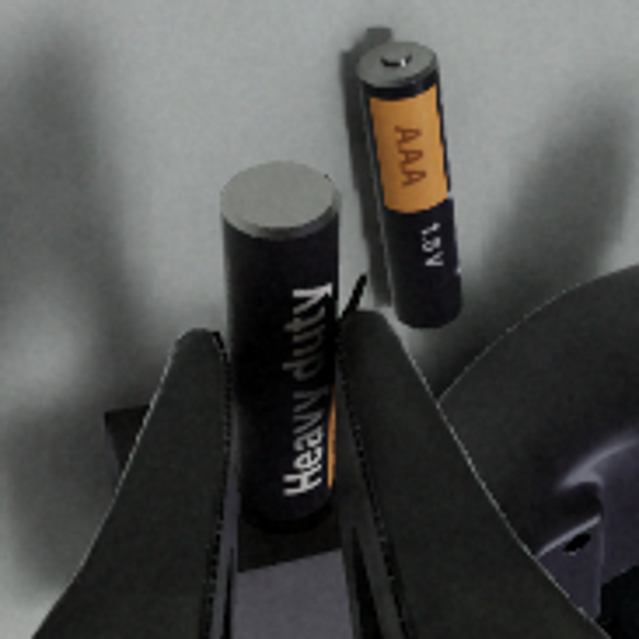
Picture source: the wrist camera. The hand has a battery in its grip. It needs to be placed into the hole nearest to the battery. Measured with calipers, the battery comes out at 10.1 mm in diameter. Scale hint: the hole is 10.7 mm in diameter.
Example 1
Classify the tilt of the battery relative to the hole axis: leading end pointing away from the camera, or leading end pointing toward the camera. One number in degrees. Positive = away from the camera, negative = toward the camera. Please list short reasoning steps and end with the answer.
Leading end at (285, 490)
30 mm back along its center line: (282, 310)
If it were straight, that would be at (285, 276)
The difference has a component of 30.4 px toward the camera
At about 6.14 px/mm, that's 30.4 / 6.14 = 5.0 mm
Its tail end leans asin(5.0 / 30) = 10° that way, so its leading end points away from the camera
Answer: 10
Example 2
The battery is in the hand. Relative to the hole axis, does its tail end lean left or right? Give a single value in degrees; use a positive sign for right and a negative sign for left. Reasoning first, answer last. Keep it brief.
Leading end at (285, 490)
30 mm back along its center line: (282, 310)
If it were straight, that would be at (285, 276)
The difference has a component of 3.0 px left
At about 10.85 px/mm, that's 3.0 / 10.85 = 0.3 mm
Its tail end leans asin(0.3 / 30) = 1° that way, so its leading end points right
Answer: -1
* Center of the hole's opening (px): (285, 500)
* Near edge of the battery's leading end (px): (284, 526)
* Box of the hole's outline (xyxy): [235, 467, 334, 534]
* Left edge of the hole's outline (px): (235, 500)
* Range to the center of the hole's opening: 12.8 cm
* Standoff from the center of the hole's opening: 1.3 mm
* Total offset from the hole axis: 0.3 mm
